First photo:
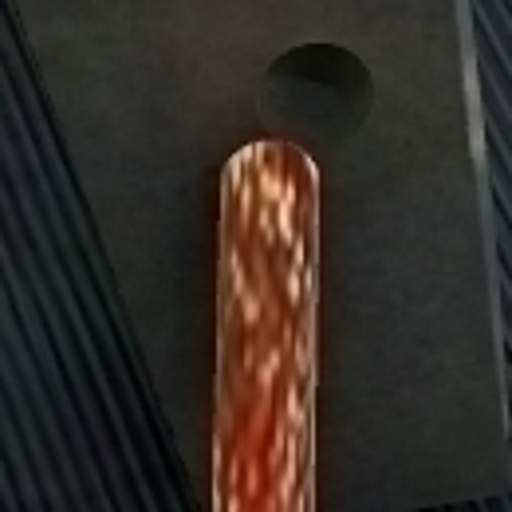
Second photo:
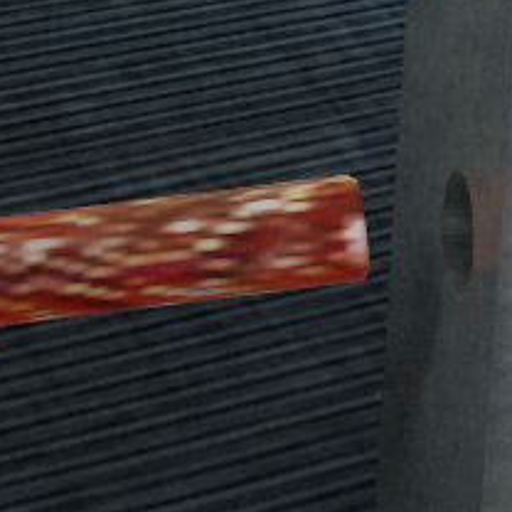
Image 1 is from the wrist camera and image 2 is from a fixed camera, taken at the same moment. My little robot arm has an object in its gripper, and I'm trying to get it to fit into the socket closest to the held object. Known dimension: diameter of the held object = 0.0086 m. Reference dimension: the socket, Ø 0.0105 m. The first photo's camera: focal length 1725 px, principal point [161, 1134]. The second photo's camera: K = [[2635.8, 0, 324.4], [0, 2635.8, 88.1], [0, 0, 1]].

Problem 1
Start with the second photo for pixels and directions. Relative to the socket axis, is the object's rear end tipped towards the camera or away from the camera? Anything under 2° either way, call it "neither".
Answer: Away
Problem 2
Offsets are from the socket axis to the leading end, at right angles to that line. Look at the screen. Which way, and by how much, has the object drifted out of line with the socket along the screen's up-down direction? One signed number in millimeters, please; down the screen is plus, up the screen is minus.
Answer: -1 mm
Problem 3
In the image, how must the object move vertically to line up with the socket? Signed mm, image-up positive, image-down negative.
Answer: -1 mm
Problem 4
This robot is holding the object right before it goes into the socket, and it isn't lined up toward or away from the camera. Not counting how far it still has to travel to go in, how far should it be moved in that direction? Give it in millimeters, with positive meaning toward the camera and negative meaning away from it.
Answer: +4 mm
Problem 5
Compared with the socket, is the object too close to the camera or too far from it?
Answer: Too far
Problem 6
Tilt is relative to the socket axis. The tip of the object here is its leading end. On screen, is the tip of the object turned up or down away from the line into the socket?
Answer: up
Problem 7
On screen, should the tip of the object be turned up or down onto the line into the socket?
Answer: down
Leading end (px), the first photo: [269, 175]
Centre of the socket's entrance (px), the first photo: [314, 97]
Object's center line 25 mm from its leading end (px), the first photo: [264, 425]
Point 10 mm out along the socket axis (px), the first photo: [316, 181]
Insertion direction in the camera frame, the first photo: [0.02, -0.94, 0.34]
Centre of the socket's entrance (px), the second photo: [457, 234]
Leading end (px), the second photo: [360, 227]
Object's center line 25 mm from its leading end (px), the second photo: [50, 265]
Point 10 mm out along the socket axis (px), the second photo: [334, 236]
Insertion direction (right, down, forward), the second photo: [0.98, -0.01, 0.19]
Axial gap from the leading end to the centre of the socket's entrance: 7 mm
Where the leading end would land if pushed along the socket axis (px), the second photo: [444, 226]
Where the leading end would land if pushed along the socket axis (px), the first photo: [269, 117]
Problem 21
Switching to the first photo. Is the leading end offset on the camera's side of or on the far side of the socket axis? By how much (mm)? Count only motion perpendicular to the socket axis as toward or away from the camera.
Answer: Far side, 2 mm
